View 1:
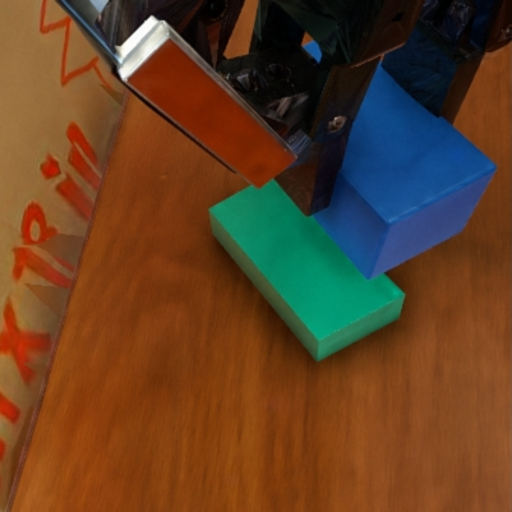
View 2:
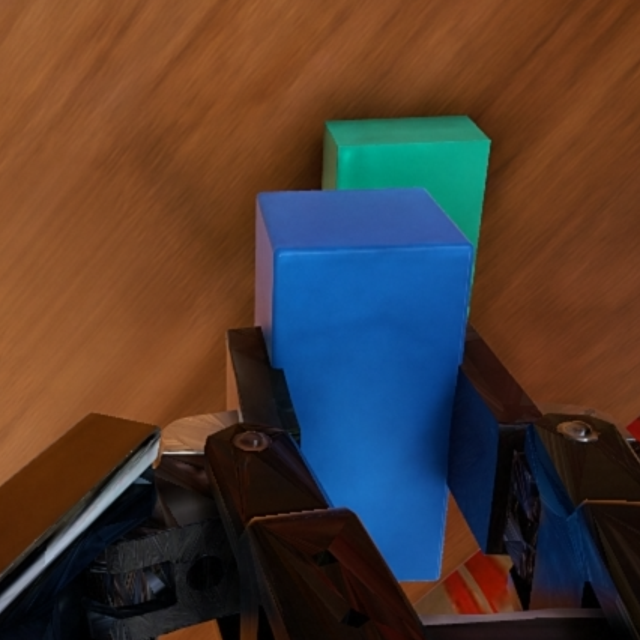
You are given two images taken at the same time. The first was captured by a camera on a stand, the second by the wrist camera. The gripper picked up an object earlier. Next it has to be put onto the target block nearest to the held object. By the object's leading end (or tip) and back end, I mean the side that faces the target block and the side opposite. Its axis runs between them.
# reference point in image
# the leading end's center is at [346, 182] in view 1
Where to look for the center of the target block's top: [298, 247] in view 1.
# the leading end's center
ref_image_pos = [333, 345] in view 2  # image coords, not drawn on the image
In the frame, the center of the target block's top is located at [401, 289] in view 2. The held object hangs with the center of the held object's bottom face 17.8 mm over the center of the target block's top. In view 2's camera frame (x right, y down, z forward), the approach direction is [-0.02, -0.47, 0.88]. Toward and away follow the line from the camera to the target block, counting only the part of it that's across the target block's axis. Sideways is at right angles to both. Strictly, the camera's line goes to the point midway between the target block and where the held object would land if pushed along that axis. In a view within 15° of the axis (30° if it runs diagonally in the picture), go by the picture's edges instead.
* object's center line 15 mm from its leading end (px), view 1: [354, 151]
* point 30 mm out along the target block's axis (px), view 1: [299, 187]
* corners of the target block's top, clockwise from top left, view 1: [207, 208], [281, 167], [406, 294], [318, 341]
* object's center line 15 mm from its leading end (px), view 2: [348, 384]
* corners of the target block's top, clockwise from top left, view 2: [337, 145], [492, 139], [457, 413], [323, 418]
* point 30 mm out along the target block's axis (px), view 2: [443, 372]
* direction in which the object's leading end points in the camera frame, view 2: [-0.01, -0.38, 0.93]
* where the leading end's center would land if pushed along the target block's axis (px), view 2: [317, 298]
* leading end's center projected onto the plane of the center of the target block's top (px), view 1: [342, 219]
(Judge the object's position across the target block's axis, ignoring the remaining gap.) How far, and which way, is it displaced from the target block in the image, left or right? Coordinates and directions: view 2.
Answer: 16 mm left
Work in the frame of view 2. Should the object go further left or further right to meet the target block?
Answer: right
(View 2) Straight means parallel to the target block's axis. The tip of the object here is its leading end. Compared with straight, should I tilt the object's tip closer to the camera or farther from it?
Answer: Closer to the camera.
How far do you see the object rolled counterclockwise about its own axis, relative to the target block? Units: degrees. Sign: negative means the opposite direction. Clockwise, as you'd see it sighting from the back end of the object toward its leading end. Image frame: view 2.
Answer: -0.8
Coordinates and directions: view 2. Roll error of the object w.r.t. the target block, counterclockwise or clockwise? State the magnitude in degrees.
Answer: 0.8° clockwise
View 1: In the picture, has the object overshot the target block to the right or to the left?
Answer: It has overshot to the right.
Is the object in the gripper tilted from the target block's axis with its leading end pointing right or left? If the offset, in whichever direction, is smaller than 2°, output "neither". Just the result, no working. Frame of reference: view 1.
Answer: left
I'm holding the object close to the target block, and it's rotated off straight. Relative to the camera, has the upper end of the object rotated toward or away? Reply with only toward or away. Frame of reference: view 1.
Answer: toward
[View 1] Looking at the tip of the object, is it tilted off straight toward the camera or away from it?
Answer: Away
